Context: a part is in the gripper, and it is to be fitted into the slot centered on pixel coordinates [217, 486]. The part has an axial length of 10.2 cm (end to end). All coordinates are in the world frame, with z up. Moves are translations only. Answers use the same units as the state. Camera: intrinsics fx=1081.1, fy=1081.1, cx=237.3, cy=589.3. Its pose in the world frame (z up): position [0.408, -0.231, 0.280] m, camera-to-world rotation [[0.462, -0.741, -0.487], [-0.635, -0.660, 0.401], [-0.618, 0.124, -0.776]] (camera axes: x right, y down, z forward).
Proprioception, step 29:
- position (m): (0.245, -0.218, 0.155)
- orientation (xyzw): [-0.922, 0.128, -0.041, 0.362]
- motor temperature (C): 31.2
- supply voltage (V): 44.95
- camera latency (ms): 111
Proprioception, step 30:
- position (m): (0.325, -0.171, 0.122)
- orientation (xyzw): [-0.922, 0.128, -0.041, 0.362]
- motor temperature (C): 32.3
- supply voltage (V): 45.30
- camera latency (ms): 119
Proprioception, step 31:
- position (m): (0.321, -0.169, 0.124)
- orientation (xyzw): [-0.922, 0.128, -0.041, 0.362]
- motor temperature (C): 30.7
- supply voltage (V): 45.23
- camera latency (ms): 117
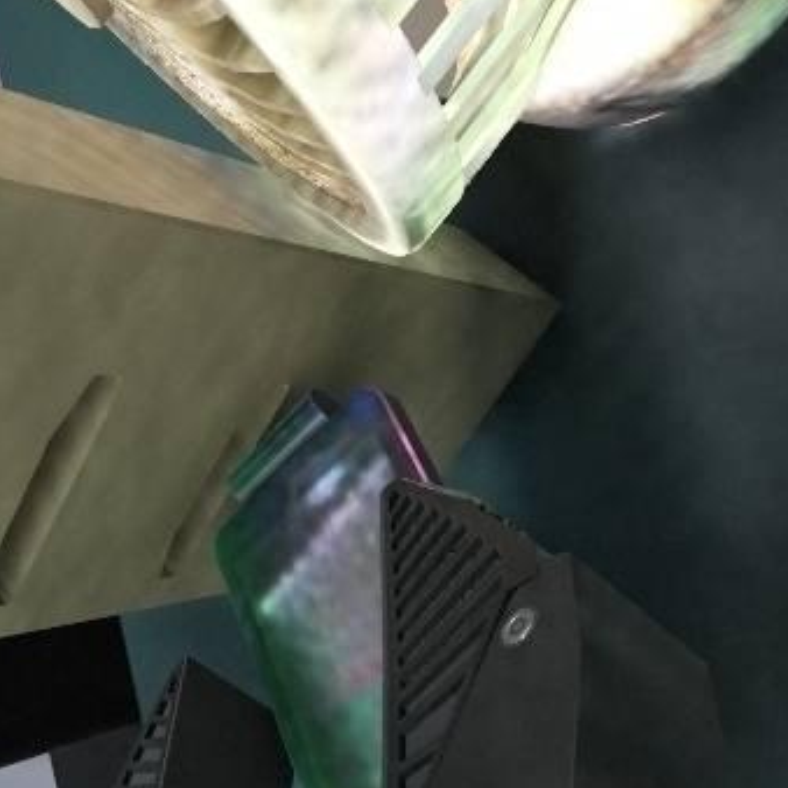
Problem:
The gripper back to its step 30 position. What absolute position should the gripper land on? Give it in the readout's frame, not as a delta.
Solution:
(0.325, -0.171, 0.122)
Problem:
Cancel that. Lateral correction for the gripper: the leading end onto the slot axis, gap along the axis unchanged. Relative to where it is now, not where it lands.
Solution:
(-0.018, 0.000, 0.000)
